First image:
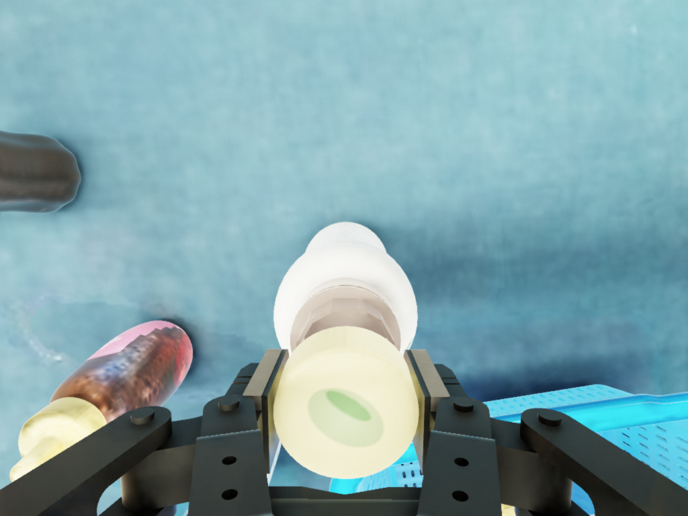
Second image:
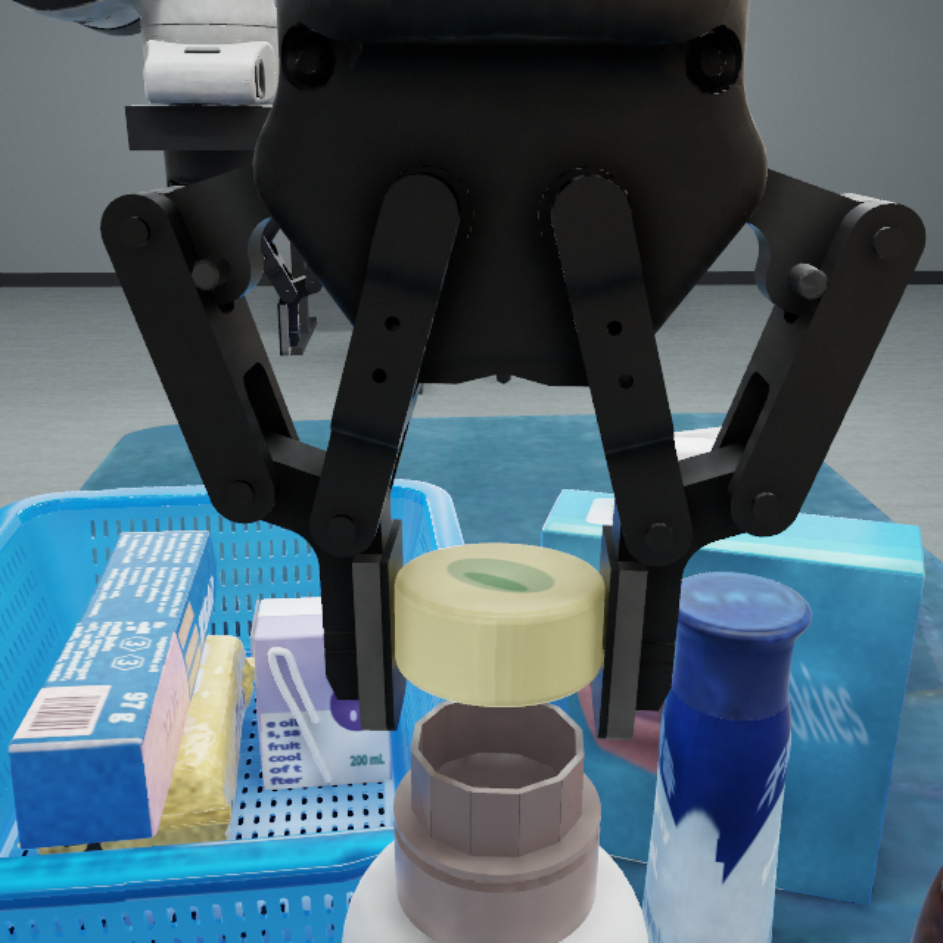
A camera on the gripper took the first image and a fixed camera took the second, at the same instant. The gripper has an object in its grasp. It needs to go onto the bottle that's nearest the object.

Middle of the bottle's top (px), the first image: [345, 355]
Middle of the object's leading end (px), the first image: [346, 385]
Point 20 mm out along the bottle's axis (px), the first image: [345, 378]
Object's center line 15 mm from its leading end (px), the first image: [346, 412]
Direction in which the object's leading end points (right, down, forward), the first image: [0.01, -0.22, 0.97]
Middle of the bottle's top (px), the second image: [497, 739]
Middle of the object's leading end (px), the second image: [498, 661]
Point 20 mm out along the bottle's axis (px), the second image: [498, 649]
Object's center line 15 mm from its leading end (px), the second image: [499, 589]
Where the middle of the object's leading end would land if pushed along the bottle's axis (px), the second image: [497, 726]
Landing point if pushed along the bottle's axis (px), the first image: [346, 366]
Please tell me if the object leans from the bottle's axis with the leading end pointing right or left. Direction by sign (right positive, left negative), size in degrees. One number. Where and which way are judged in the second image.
0
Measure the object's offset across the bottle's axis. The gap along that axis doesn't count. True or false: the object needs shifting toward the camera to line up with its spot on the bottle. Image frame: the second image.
True
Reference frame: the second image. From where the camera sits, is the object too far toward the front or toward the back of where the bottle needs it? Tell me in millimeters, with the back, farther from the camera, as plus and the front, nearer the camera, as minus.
+4.2 mm
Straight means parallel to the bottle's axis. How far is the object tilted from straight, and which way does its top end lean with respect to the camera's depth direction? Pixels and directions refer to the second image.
5 degrees, top end away from the camera
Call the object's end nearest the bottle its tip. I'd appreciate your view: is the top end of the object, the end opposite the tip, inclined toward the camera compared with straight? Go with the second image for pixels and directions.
No
